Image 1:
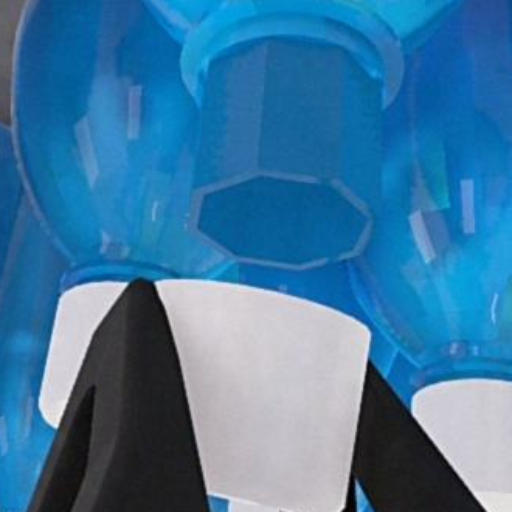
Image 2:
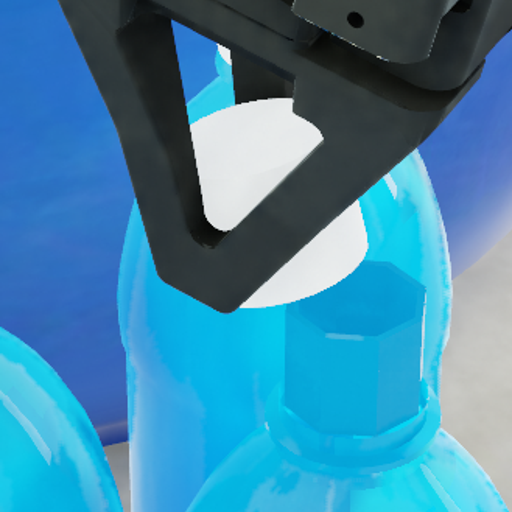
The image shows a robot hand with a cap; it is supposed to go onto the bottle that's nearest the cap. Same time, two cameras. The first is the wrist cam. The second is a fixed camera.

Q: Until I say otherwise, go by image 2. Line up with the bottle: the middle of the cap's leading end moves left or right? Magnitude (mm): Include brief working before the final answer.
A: Leading end at (280, 260), bottle at (356, 298)
Gap along the axis ≈ 6.7 mm
Pushed straight on, it lands at (280, 292)
Its miss has a component of 76.2 px left
Scale that way ≈ 5.78 px/mm
Offset = 76.2 / 5.78 = 13.2 mm
Answer: Right, 13.2 mm
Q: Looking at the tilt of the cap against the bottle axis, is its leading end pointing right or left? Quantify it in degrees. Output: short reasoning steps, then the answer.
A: Leading end at (280, 260)
20 mm back along its center line: (253, 158)
If it were straight, that would be at (281, 162)
The difference has a component of 28.0 px left
At about 5.97 px/mm, that's 28.0 / 5.97 = 4.7 mm
Its tail end leans asin(4.7 / 20) = 14° that way, so its leading end points right
Answer: Right, 14°
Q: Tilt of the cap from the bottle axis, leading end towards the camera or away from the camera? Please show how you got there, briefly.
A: If it were straight, the cap would be seen about 55° from end-on
It's seen about 62° from end-on
Its tail end leans 62 - 55 = 7° away from the camera, so its leading end points towards the camera
Answer: Towards
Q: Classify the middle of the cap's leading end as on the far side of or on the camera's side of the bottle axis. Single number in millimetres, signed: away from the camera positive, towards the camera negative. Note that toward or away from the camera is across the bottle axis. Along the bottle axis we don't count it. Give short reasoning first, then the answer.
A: Image 2: leading end at (280, 260), bottle at (356, 298)
Image 1: leading end at (256, 313), bottle at (280, 223)
Let g be the gap along the axis, d the offset away from image 2's camera, and s the offset to the right in image 2
s ≈ -13.2 mm
In image 2 it looks 6.3 mm out along the axis: 0.81 g + 0.59 d + 0.01 s = 6.3
In image 1 it looks -2.4 mm across the axis (right is positive): -1.0 d + 0.06 s = -2.4
Solving: g = 6.8 mm, d = 1.6 mm
Answer: +1.6
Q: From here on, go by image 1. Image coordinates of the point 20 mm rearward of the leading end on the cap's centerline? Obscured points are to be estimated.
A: (227, 463)
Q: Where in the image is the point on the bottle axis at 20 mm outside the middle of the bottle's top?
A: (270, 371)
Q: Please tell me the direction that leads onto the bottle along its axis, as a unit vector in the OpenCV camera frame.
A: [0.12, -0.83, 0.54]
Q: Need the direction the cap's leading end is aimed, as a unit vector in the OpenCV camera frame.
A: [0.22, -0.92, 0.32]
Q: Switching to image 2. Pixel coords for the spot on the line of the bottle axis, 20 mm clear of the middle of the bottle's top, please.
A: (359, 203)
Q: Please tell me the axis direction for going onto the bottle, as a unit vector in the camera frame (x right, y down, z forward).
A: [-0.05, 0.83, 0.55]
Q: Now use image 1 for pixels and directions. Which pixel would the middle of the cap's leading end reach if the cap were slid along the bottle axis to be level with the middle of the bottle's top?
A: (260, 269)
